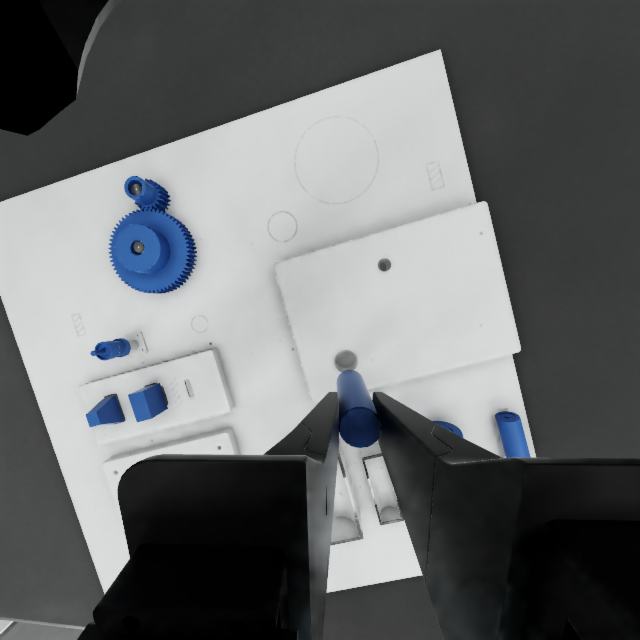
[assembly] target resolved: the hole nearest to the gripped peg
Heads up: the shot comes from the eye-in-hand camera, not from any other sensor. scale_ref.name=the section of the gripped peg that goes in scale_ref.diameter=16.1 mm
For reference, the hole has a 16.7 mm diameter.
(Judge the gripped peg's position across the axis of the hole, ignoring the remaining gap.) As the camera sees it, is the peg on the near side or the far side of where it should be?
the far side
